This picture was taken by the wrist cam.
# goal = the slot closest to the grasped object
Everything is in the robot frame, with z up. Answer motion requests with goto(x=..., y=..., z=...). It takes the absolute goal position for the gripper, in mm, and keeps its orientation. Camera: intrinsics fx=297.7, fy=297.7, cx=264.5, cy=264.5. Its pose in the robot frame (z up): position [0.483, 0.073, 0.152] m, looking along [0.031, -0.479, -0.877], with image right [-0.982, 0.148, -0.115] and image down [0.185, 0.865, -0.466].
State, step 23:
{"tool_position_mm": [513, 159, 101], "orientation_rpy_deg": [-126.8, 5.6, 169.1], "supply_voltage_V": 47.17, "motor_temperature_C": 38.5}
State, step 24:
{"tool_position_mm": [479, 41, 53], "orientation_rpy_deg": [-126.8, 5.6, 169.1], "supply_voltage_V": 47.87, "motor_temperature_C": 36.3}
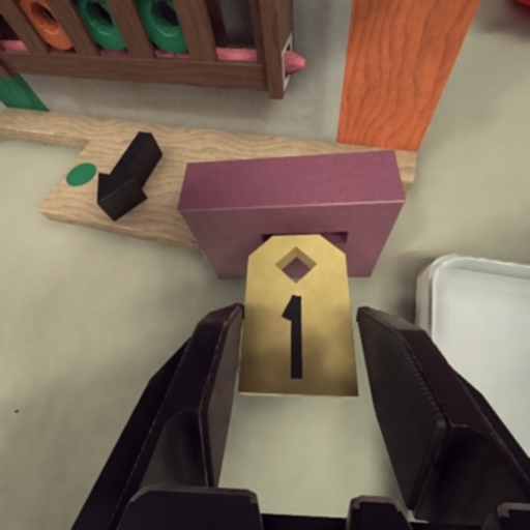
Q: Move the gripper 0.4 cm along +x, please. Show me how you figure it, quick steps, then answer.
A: Now at [479, 41, 53]
Move by [4, 0, 0]
x: 479 + 4 = 483
y: 41 + 0 = 41
z: 53 + 0 = 53
=> goto(x=483, y=41, z=53)
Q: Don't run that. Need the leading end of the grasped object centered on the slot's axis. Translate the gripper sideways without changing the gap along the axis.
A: goto(x=476, y=42, z=42)
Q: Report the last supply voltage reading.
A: 47.87 V
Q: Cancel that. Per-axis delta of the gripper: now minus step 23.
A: [-34, -118, -48]
